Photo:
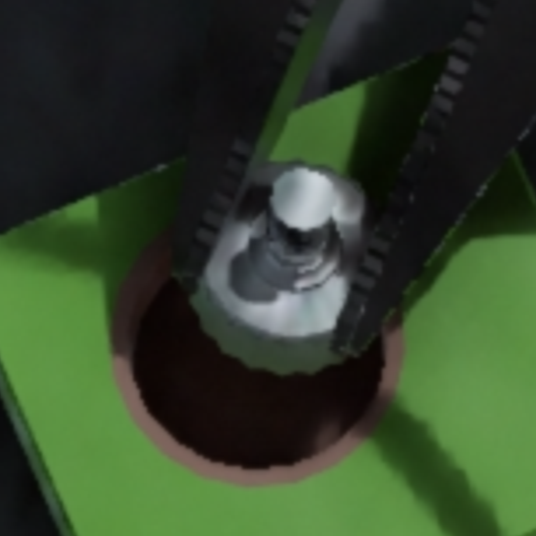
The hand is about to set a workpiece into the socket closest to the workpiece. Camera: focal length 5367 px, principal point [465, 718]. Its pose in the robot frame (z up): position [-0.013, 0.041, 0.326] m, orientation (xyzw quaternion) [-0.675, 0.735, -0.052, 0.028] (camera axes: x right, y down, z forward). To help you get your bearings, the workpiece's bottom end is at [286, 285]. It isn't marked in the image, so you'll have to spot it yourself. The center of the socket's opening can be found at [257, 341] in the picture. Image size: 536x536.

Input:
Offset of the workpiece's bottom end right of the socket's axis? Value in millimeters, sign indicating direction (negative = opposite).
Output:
1.6

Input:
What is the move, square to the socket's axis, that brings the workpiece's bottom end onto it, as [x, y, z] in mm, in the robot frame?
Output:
[-2.4, 1.8, 0.0]

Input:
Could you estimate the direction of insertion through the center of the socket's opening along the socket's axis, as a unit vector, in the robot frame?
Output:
[0.00, 0.00, -1.00]

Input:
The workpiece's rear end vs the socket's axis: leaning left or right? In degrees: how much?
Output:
4 degrees right

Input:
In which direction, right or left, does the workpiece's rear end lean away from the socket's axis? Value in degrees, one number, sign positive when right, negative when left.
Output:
4

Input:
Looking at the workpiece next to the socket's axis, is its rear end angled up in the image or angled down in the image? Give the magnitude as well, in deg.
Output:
10 degrees up

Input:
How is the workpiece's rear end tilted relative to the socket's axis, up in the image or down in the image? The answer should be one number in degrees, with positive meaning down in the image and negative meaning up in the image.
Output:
-10

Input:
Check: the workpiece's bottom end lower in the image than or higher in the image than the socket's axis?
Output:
higher

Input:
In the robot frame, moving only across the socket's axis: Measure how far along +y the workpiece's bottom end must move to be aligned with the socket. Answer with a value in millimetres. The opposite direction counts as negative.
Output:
1.8
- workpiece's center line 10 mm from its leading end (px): [299, 218]
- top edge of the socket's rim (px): [257, 213]
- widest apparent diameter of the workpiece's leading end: 201 px
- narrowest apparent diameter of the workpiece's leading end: 185 px
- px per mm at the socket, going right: 18.0

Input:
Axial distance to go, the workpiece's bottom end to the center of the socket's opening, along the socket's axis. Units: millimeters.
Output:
Can't tell exactly when looking along the axis: about 0 to 18 mm. A side view would settle it.
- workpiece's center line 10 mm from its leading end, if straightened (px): [286, 249]
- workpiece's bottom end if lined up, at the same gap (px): [256, 330]
